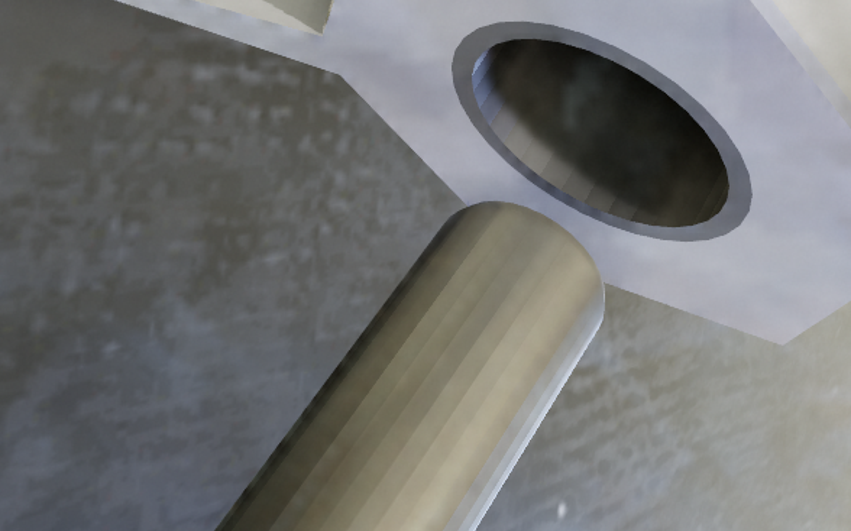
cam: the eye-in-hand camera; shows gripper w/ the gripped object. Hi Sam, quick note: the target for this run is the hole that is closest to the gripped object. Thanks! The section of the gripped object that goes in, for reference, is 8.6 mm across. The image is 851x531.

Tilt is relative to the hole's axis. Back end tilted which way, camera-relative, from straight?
Toward the camera.
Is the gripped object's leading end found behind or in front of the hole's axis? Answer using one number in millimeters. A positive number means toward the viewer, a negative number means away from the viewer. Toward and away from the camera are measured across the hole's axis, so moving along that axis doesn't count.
-4
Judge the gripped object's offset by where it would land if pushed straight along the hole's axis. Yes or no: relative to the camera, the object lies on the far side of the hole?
Yes
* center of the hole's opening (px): (596,137)
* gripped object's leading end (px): (529,263)
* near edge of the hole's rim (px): (635,72)
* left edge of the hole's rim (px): (474,65)
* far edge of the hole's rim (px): (564,192)
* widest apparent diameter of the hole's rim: 286 px
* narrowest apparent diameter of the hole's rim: 138 px
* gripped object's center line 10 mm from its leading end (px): (424,418)
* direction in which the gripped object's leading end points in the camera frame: [0.47, -0.61, 0.64]
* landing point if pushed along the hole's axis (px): (581,174)
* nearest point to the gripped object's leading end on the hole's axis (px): (542,229)
